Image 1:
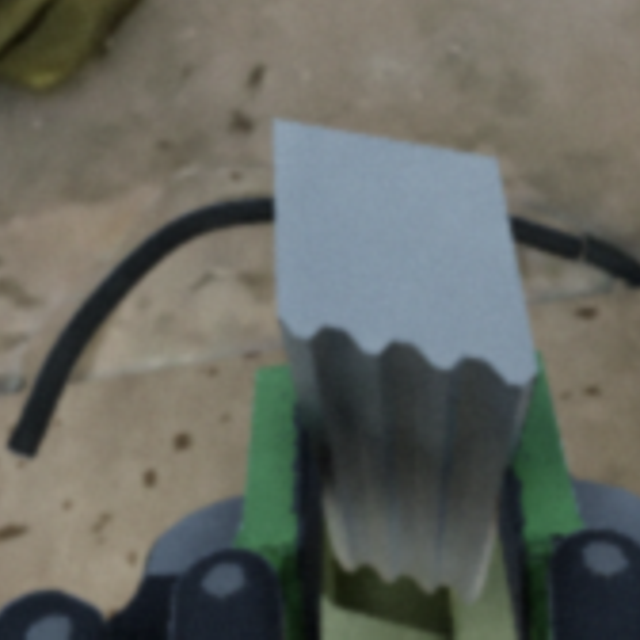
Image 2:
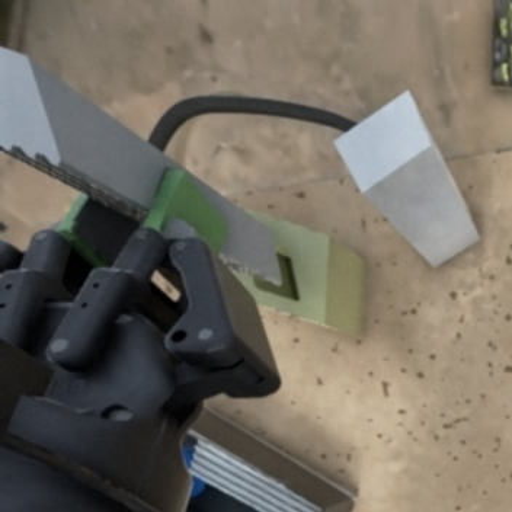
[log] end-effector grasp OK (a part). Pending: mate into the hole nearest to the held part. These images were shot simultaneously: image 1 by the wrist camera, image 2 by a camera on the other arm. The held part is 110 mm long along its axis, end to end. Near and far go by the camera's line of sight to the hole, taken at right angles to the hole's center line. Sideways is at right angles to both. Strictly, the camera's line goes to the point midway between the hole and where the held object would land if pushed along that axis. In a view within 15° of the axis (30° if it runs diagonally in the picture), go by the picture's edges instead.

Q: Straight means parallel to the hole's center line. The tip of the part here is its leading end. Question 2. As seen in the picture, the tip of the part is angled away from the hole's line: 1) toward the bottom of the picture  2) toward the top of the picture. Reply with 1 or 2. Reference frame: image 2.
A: 1
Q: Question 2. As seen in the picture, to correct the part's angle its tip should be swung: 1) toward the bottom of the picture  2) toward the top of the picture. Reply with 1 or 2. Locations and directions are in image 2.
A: 2
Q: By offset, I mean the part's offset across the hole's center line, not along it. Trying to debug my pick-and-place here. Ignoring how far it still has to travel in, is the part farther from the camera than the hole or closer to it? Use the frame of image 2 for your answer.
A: Closer
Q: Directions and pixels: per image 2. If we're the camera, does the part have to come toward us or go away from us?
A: away from us
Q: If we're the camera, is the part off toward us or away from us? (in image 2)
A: toward us
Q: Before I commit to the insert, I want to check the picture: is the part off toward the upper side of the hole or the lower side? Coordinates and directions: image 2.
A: It's off toward the upper side in the picture.
